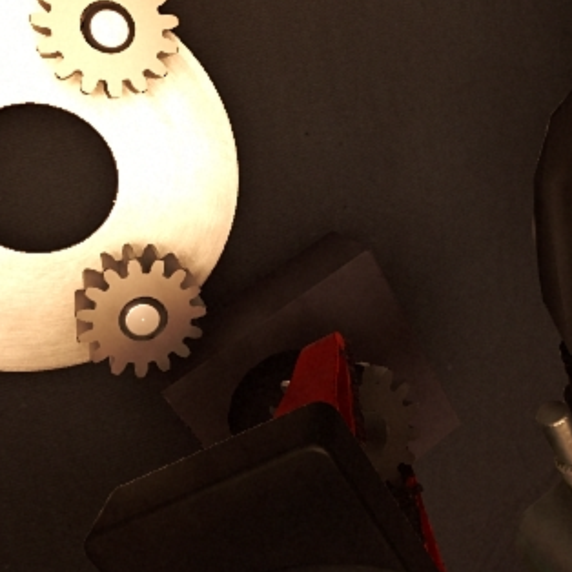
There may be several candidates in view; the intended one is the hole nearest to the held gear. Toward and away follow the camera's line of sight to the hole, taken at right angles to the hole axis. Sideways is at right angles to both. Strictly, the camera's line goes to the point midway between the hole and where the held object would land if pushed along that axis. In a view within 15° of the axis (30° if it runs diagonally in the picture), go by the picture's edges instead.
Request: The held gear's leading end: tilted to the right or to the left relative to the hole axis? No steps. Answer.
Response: Left

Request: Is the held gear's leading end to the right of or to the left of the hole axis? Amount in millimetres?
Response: 6.8 mm right

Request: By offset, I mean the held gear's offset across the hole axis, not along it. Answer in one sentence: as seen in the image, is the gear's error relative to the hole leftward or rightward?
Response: Its error is rightward.

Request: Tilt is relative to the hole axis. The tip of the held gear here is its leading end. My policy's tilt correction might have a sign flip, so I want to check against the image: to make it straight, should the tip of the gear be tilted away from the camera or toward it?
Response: The tip should be tilted toward the camera.

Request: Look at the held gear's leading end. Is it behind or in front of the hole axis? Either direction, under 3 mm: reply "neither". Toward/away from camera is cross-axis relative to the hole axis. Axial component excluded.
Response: In front

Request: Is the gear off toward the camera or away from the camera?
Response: toward the camera

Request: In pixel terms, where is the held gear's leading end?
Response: (323, 420)

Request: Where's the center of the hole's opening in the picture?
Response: (289, 408)

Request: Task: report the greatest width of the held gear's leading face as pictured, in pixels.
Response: 133

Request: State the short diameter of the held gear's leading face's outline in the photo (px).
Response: 105

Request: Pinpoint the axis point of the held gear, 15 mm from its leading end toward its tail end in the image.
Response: (348, 429)

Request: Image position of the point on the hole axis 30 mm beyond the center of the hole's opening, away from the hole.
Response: (317, 447)

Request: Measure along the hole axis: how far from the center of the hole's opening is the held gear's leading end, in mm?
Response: 29.2 mm

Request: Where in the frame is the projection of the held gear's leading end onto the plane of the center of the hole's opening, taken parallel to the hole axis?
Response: (295, 384)

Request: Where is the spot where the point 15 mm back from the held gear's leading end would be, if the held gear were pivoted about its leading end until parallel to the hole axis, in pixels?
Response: (341, 442)
